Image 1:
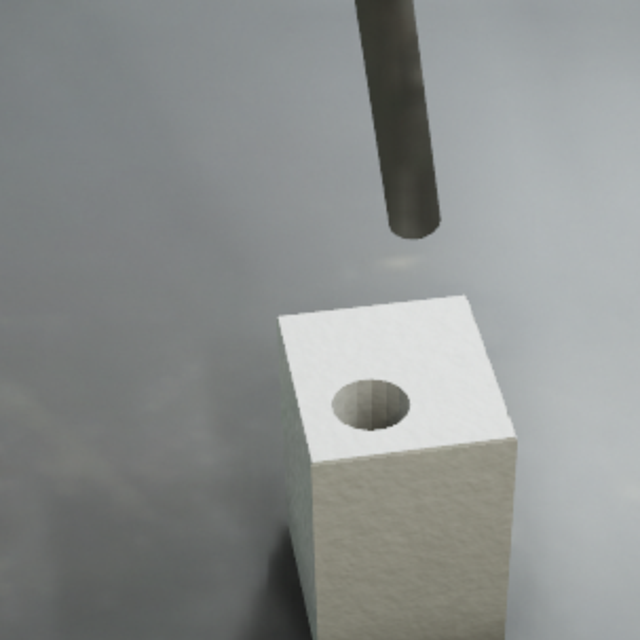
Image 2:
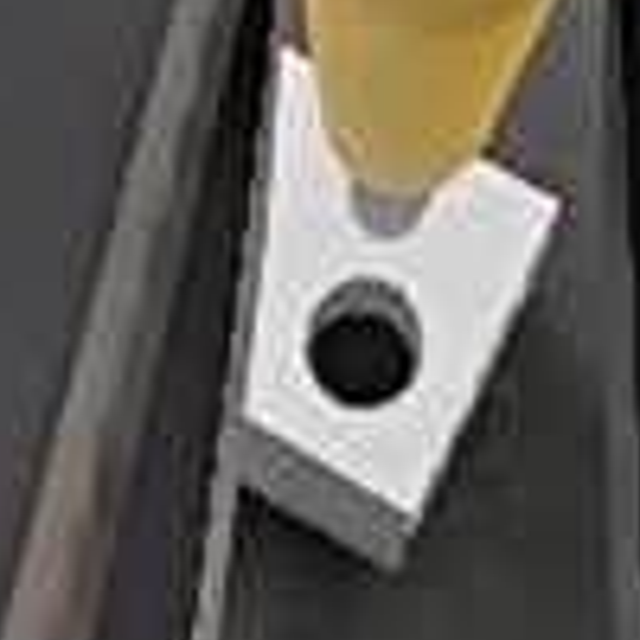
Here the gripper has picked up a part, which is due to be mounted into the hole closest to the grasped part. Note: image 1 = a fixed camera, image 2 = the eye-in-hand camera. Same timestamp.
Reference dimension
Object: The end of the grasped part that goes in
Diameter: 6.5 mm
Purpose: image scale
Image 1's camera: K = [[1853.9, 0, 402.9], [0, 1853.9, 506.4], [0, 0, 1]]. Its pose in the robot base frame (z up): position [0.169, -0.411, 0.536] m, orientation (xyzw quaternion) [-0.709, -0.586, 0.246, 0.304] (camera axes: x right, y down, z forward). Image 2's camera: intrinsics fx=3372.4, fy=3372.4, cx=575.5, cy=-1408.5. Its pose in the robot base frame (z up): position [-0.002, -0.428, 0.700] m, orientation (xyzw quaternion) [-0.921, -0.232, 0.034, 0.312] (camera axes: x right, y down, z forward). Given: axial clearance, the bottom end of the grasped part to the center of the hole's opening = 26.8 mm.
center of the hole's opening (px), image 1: x=370, y=404
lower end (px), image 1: x=415, y=225
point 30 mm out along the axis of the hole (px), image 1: x=369, y=220
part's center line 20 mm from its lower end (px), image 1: x=396, y=93
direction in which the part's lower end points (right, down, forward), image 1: [0.11, 0.67, 0.73]
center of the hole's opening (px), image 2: x=364, y=342
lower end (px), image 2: x=388, y=197
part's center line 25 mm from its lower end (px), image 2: x=392, y=177
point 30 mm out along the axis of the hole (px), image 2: x=376, y=278
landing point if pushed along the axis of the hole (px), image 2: x=376, y=260
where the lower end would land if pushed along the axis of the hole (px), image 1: x=413, y=388
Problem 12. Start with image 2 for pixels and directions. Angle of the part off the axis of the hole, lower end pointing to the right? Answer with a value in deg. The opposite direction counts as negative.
1
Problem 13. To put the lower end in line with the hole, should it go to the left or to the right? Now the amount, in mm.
left, 1 mm
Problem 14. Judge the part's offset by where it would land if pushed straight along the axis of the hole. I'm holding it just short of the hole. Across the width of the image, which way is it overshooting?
To the right.
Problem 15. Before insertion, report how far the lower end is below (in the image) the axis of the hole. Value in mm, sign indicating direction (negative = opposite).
-7
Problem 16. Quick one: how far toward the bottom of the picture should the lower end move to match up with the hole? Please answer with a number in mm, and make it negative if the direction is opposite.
7
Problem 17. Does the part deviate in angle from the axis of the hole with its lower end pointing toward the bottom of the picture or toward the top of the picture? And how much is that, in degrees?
up, 8 deg
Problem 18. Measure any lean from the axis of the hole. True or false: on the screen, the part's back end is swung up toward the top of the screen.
False
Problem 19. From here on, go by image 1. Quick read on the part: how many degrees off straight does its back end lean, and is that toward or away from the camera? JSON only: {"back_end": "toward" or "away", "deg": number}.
{"back_end": "toward", "deg": 4}
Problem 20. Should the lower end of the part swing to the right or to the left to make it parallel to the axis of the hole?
left
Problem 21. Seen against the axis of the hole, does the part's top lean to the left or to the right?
left
